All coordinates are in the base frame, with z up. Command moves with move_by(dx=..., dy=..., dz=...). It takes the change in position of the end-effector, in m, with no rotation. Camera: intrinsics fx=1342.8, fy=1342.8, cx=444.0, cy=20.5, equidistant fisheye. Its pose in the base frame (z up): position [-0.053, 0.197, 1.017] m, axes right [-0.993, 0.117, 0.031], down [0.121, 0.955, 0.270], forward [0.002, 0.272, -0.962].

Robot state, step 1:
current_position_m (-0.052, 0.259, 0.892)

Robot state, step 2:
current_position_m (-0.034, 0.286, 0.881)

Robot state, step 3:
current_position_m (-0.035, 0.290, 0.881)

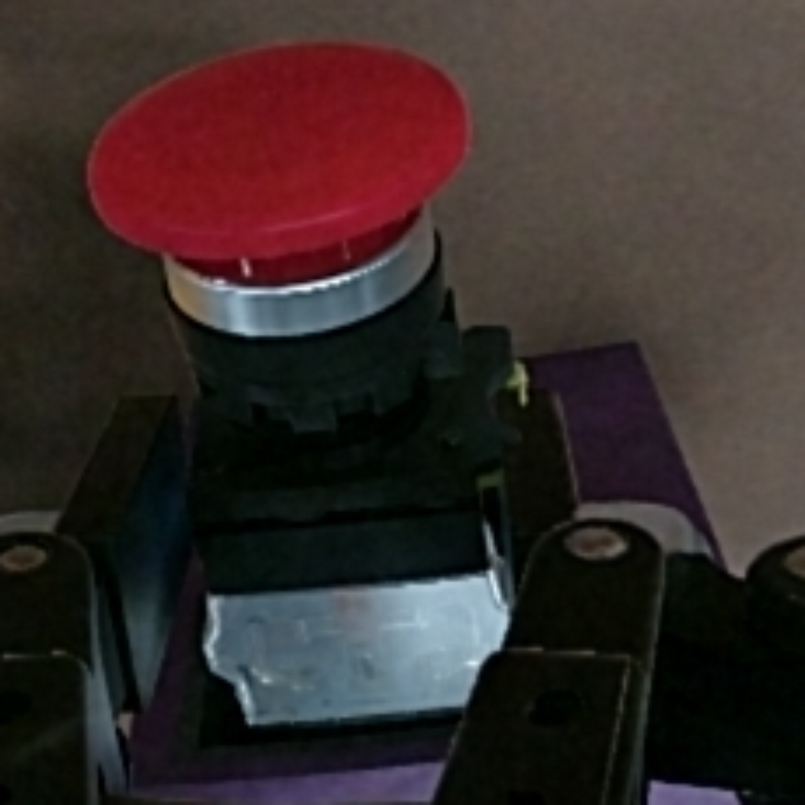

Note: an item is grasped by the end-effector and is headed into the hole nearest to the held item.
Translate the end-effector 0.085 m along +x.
move_by(dx=0.085, dy=0.000, dz=0.000)
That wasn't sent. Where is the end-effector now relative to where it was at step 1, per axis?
(0.017, 0.031, -0.011)
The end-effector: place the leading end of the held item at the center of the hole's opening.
move_by(dx=0.004, dy=0.002, dz=0.000)
